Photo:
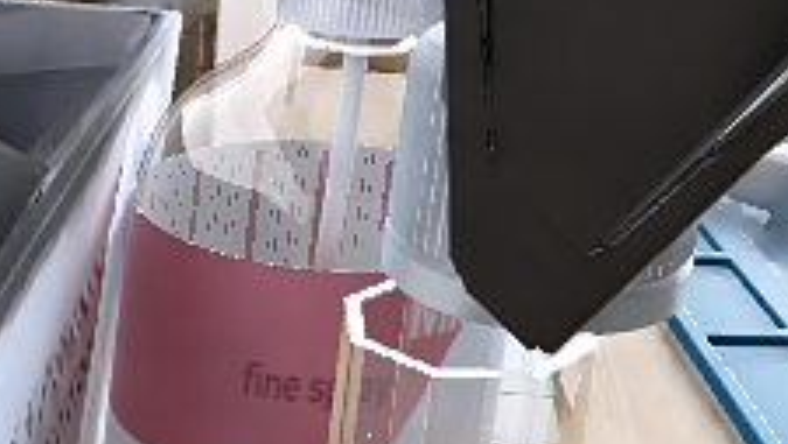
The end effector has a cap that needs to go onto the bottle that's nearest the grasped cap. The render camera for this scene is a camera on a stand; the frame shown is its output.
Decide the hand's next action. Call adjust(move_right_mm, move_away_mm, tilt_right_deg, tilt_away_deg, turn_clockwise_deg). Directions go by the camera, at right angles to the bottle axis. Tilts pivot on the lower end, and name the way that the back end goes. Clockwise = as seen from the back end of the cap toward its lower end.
adjust(-6.2, -0.5, 0, 0, 0)

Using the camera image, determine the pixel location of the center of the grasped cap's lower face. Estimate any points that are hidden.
[535, 270]

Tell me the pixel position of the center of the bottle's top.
[468, 321]

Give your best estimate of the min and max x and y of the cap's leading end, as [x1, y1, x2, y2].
[381, 216, 687, 336]

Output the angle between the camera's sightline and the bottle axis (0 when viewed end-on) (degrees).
67°

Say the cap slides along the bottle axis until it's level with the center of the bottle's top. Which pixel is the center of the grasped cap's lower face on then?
[528, 326]

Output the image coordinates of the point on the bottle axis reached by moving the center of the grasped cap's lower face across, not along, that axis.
[476, 265]
